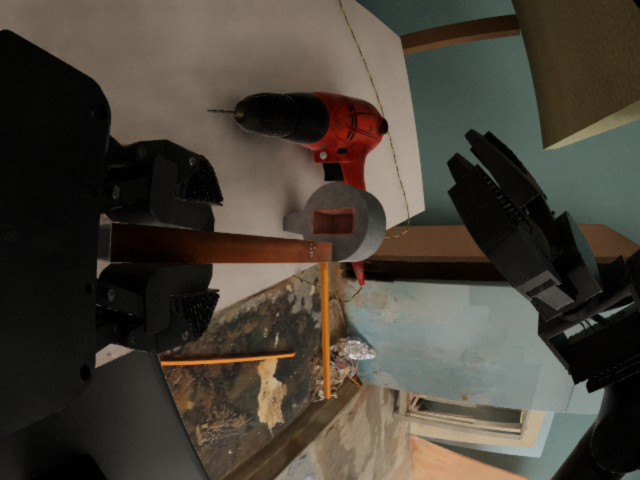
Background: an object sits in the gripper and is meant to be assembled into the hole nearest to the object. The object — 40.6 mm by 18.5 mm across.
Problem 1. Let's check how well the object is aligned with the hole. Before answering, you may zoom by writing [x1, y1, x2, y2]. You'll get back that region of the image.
[160, 120, 370, 330]
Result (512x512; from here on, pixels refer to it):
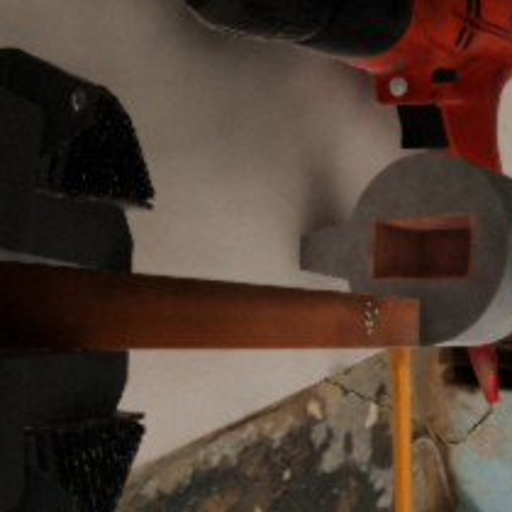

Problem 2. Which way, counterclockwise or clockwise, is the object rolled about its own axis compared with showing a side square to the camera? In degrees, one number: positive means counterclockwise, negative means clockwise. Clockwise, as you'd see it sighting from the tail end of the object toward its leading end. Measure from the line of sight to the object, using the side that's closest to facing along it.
0.4
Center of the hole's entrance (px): [420, 247]
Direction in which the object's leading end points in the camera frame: [0.54, 0.05, 0.84]

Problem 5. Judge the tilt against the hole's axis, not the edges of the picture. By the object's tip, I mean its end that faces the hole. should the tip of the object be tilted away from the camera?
no

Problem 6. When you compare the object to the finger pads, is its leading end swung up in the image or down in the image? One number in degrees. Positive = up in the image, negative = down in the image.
0.0

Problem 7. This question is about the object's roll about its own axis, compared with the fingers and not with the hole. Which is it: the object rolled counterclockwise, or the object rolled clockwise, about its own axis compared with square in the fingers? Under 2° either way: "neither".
neither
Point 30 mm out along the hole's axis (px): [375, 239]
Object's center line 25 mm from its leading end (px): [335, 320]
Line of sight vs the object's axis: 33.8°

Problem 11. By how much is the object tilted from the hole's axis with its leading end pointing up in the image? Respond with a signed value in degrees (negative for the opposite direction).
-0.5
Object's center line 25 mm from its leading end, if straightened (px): [332, 320]

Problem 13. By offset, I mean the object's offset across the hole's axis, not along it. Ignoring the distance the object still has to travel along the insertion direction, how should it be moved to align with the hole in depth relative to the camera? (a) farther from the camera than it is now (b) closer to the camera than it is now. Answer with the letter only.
b

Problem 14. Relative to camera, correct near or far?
Near
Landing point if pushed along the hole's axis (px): [398, 322]
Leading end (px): [374, 321]
